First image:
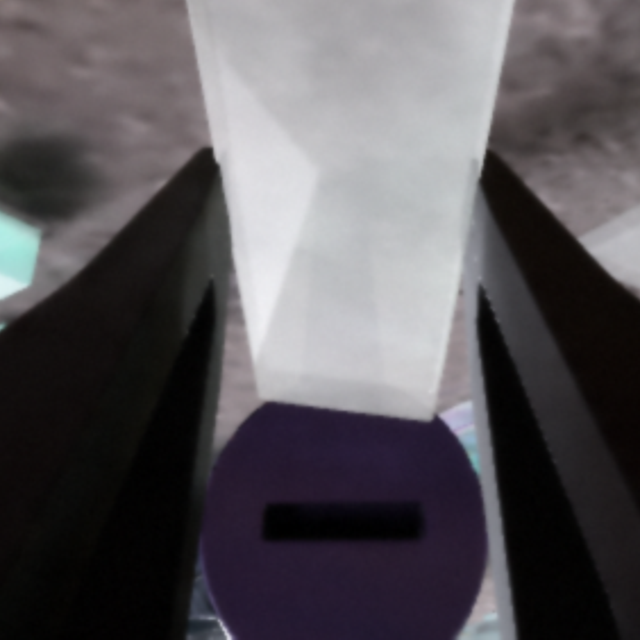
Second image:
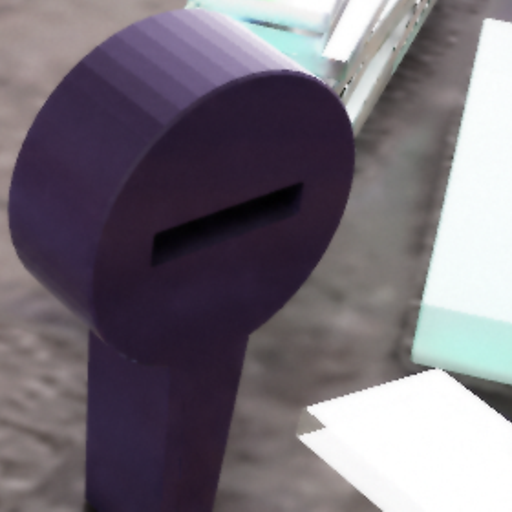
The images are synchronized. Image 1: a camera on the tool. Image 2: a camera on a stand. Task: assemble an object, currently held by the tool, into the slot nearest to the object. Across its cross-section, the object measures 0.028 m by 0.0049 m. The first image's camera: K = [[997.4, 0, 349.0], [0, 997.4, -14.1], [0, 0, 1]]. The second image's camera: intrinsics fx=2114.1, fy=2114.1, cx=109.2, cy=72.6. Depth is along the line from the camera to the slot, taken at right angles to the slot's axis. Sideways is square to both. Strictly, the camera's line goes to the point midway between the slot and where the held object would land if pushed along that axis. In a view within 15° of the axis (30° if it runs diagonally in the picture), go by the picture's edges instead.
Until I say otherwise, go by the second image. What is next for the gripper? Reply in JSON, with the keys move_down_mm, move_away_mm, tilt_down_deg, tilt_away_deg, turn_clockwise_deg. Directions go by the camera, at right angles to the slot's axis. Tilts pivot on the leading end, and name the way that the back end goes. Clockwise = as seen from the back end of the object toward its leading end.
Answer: {"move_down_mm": -7.2, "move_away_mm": -6.6, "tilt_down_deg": 0, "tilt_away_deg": 0, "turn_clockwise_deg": -8}
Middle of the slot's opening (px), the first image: (343, 520)
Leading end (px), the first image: (347, 395)
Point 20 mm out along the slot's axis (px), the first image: (344, 487)
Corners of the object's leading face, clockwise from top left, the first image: (264, 369), (434, 391), (432, 422), (258, 400)
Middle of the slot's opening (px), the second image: (228, 223)
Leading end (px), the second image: (367, 399)
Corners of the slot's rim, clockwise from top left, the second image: (154, 233), (303, 180), (298, 213), (150, 268)
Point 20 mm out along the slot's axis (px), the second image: (314, 292)
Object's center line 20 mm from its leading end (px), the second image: (465, 479)
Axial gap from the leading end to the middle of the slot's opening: 34 mm
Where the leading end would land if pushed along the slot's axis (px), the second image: (219, 276)
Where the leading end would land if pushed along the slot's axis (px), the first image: (345, 463)
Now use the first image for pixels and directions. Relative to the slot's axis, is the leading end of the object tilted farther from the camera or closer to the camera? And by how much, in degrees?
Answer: 0 deg
